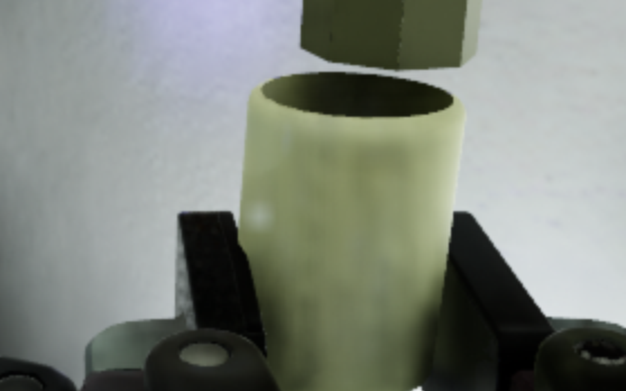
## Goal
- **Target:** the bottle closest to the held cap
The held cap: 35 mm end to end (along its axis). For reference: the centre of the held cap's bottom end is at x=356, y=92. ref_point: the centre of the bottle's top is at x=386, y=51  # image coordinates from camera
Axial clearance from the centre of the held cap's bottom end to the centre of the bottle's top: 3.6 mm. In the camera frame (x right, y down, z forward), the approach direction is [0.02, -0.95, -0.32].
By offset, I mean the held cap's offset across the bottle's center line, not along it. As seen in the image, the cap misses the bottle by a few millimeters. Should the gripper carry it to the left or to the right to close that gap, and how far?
To the right, 3.1 mm
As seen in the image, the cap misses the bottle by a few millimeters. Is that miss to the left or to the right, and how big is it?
To the left, 3.1 mm
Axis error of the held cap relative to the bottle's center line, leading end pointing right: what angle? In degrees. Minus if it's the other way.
-0.3
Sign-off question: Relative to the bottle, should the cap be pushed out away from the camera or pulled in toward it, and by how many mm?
Out away from the camera, 7.2 mm
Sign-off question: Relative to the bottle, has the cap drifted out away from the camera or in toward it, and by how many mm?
In toward the camera, 7.2 mm
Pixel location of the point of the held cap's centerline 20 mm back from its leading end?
x=344, y=254
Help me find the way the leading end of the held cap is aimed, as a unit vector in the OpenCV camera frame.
[0.02, -0.95, -0.31]
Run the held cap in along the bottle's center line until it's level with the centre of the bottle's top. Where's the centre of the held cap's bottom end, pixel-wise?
x=358, y=62
